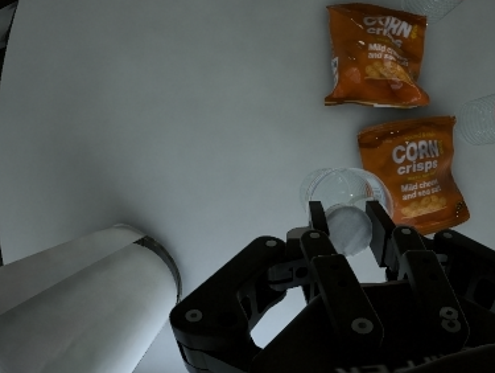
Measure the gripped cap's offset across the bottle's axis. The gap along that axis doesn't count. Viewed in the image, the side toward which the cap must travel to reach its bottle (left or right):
Right
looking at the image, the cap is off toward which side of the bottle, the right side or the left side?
the left side
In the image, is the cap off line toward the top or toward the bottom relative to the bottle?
Toward the bottom
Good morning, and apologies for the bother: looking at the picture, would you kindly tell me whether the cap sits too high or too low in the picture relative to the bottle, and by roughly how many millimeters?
Too low, by 1.5 mm
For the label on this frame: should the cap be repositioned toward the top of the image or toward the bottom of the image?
Top
